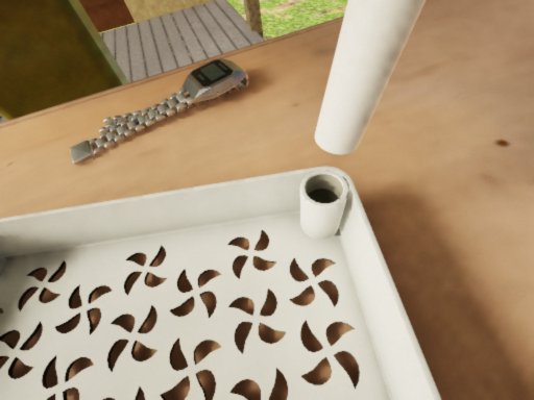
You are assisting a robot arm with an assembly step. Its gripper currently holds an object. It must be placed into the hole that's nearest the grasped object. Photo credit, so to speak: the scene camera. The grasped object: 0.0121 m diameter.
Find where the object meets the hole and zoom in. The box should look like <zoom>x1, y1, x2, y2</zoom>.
<zoom>170, 0, 470, 300</zoom>
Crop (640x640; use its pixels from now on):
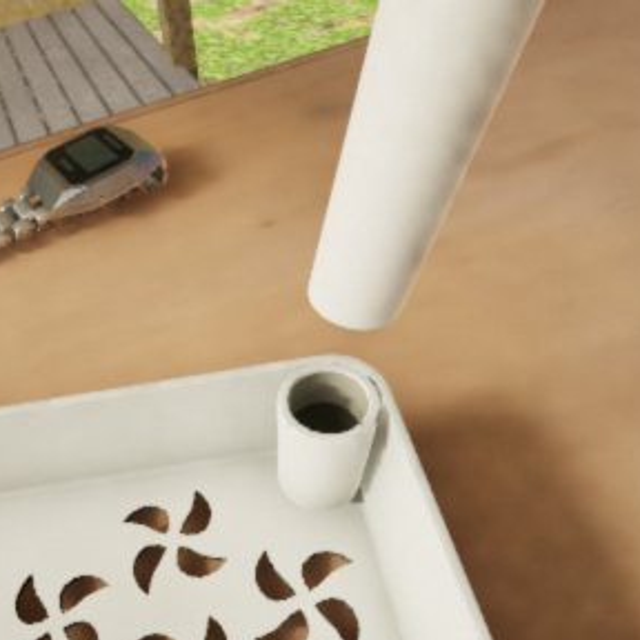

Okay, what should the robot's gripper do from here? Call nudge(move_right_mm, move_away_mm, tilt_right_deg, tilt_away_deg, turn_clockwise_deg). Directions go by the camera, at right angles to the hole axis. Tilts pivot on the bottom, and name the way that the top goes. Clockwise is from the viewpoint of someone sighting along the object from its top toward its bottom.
nudge(-1.4, -2.7, -8, -2, 0)
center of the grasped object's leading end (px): [354, 298]
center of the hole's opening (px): [328, 399]
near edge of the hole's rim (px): [323, 432]
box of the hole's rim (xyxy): [289, 369, 369, 432]
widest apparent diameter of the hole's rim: 80 px
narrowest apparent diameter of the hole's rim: 62 px
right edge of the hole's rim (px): [369, 405]
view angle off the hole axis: 37 degrees
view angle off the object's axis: 51 degrees
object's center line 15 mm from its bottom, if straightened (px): [371, 189]
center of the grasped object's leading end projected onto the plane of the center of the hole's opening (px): [339, 387]
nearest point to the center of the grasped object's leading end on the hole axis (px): [340, 311]
